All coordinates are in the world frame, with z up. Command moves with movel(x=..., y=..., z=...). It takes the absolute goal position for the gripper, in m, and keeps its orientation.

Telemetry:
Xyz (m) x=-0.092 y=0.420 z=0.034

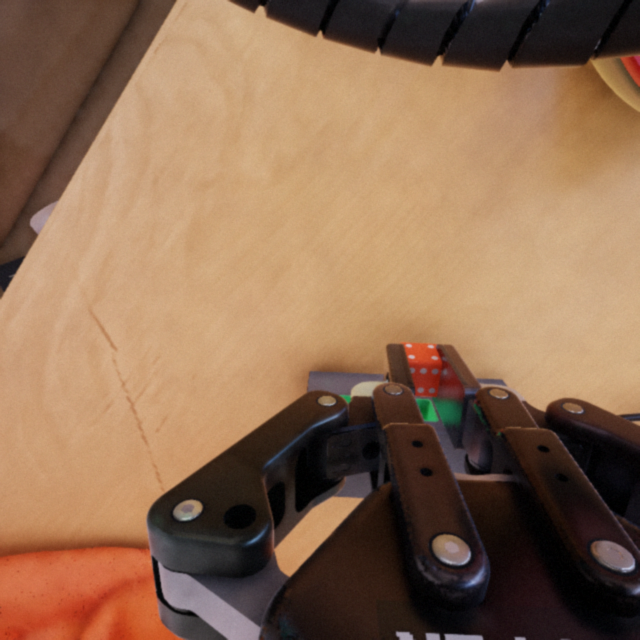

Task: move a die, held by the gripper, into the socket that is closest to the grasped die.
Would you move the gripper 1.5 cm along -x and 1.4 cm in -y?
movel(x=-0.107, y=0.406, z=0.034)
